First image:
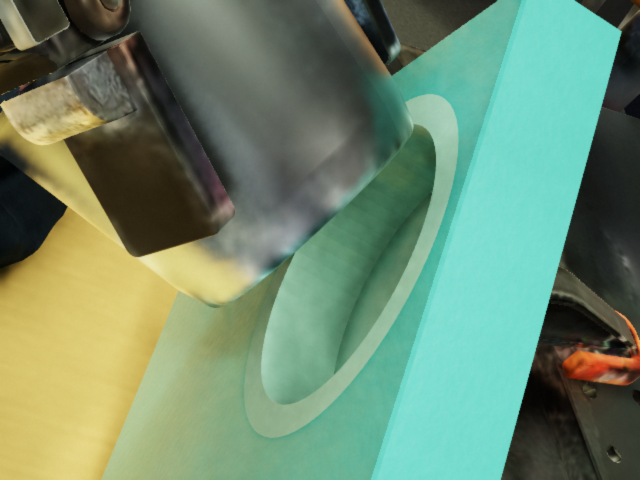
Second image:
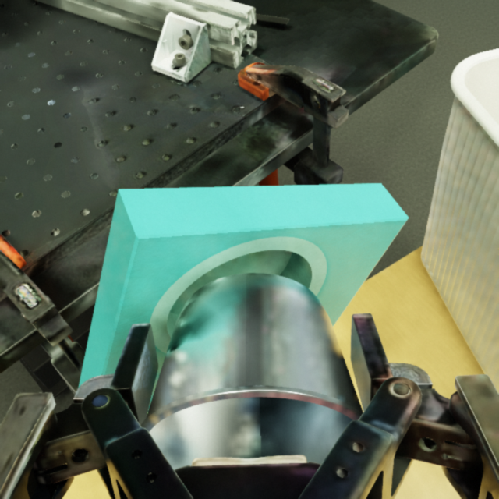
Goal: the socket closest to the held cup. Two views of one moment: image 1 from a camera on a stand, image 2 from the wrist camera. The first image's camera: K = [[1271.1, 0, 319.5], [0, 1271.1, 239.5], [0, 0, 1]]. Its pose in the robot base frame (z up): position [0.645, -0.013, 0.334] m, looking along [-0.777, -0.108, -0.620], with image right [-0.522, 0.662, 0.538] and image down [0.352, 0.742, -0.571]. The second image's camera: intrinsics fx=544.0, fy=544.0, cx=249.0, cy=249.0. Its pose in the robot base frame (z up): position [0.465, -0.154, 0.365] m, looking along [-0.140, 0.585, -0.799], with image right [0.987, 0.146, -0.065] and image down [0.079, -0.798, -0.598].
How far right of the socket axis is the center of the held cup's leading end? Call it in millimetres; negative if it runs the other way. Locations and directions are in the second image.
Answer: 1.8
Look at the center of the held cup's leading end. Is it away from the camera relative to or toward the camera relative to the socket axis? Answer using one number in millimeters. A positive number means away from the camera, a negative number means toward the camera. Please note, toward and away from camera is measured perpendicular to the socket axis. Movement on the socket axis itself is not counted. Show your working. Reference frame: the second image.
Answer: The second image: leading end at (252, 316), socket at (241, 303)
The first image: leading end at (316, 219), socket at (343, 261)
Let g be the gap along the axis, d the offset away from the second image's camera, and s the offset to the right in the second image
s ≈ 1.8 mm
In the second image it looks 6.4 mm out along the axis: 0.86 g + 0.5 d = 6.4
In the first image it looks -5.1 mm across the axis (down is positive): 0.85 d + 0.53 s = -5.1
Solving: g = 11.6 mm, d = -7.1 mm
Final answer: -7.1
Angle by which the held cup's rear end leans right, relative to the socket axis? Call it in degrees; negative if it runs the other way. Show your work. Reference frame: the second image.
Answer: Leading end at (252, 316)
50 mm back along its center line: (255, 433)
If it were straight, that would be at (307, 427)
The difference has a component of 49.5 px left
At about 2.87 px/mm, that's 49.5 / 2.87 = 17.2 mm
Its rear end leans asin(17.2 / 50) = 20° that way, so its leading end points right
Final answer: -20
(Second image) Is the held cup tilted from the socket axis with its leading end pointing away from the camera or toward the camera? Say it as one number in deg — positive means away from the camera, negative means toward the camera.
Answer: 11
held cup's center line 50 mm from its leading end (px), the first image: (151, 39)
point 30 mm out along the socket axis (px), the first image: (223, 197)
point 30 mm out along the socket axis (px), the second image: (270, 362)
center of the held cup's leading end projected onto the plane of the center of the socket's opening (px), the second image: (242, 294)
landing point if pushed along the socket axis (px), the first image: (361, 244)
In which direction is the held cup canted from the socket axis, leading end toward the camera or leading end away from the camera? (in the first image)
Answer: toward
